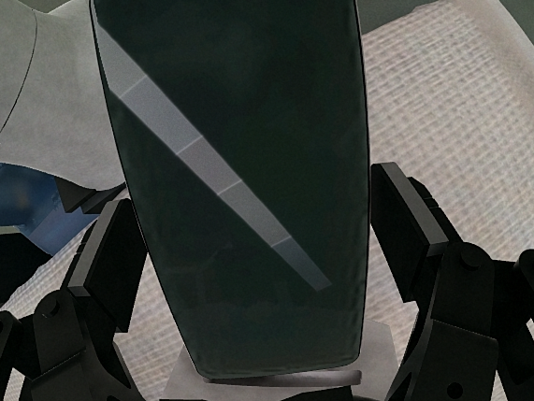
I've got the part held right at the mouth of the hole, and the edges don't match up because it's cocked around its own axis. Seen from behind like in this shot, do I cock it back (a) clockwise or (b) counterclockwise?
a
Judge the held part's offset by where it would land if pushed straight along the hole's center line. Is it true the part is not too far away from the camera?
No
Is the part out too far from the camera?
Yes
